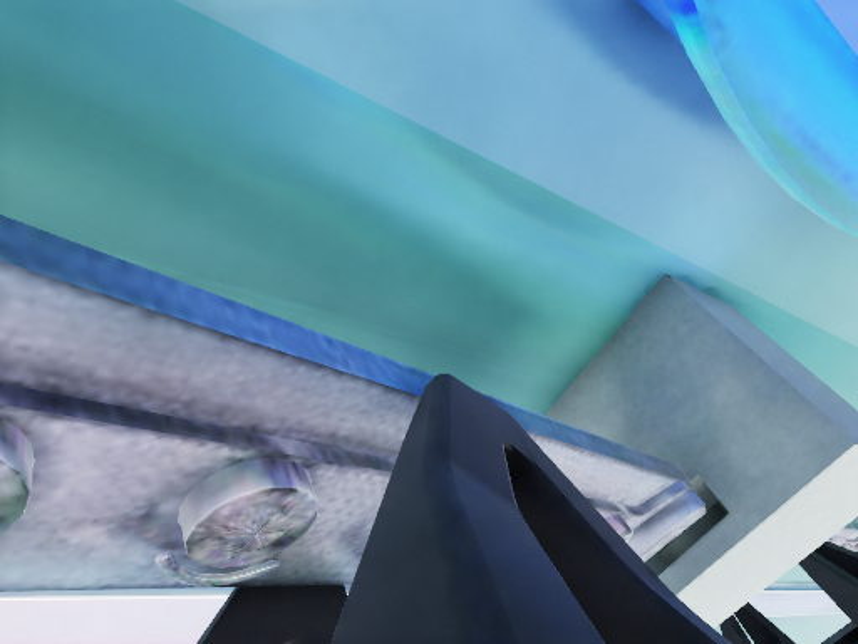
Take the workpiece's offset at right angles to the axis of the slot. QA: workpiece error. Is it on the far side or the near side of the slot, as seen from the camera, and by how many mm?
Near side, 10.6 mm

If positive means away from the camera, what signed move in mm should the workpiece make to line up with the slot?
+10.6 mm

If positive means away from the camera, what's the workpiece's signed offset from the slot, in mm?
-10.6 mm

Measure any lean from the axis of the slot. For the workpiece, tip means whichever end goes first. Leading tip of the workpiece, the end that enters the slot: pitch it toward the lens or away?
Toward the lens

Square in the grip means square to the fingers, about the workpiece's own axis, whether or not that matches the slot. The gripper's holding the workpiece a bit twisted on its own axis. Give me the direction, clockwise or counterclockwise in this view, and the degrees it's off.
Counterclockwise, 3°
